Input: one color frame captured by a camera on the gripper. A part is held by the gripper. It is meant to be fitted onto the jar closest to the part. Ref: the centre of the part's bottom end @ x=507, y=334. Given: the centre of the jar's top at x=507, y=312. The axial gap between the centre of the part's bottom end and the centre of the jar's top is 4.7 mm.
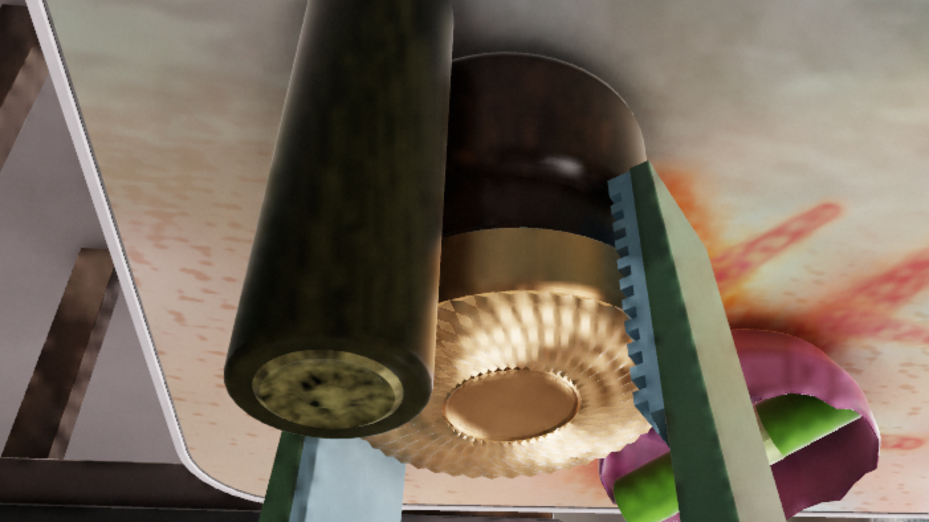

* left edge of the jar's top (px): x=369, y=313
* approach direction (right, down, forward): [-0.03, -0.72, 0.69]
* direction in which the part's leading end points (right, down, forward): [-0.08, -0.70, 0.71]
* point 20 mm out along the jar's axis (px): x=507, y=416
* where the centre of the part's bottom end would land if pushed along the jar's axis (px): x=507, y=311
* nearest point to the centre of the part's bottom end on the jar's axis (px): x=507, y=335
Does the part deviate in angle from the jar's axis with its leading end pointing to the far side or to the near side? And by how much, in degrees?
1° to the far side
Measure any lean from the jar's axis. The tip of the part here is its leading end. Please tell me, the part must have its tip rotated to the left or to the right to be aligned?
To the right.
